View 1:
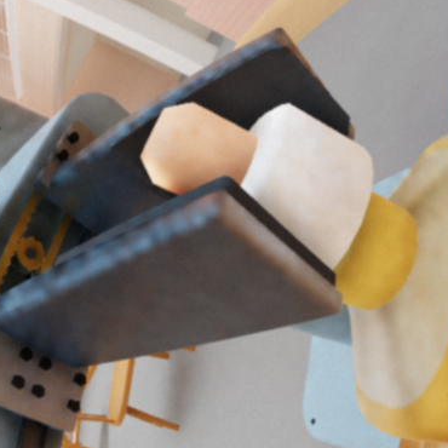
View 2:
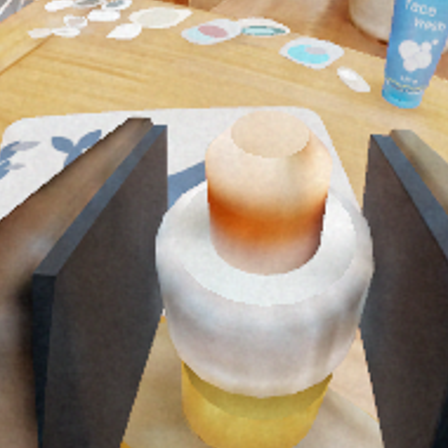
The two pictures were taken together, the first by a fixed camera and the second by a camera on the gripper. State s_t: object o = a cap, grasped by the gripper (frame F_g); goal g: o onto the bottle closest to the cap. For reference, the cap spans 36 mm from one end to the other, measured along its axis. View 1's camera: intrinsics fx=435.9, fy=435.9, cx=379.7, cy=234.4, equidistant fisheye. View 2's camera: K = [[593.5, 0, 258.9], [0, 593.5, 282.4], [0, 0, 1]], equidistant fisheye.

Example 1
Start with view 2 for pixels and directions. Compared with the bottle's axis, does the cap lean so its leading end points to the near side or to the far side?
Far side
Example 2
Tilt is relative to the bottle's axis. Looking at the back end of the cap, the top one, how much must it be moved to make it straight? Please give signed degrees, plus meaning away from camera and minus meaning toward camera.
+3°
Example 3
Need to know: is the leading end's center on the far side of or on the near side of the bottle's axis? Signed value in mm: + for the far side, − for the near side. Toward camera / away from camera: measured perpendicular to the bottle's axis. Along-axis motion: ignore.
5.2
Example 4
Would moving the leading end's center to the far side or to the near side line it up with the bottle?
Near side
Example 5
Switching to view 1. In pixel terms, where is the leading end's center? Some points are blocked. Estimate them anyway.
(323, 216)
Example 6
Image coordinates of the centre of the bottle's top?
(323, 234)
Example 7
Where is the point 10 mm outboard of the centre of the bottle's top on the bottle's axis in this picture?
(282, 217)
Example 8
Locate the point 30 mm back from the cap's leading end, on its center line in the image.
(182, 147)
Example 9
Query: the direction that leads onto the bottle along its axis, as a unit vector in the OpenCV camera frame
[0.74, 0.33, 0.59]
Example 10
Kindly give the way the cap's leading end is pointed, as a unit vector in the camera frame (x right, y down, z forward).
[0.76, 0.38, 0.52]
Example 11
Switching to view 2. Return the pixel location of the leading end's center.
(262, 312)
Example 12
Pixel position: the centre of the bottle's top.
(258, 351)
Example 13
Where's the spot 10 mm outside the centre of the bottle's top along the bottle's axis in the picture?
(265, 314)
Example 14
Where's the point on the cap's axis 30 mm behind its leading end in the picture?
(268, 171)
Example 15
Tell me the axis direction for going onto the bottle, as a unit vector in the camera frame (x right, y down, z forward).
[-0.10, 0.64, 0.76]
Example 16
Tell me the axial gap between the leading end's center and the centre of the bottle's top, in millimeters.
3.8 mm
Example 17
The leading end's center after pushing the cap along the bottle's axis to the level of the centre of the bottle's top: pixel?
(260, 325)
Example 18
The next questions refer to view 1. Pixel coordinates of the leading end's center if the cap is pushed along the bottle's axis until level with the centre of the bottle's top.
(338, 223)
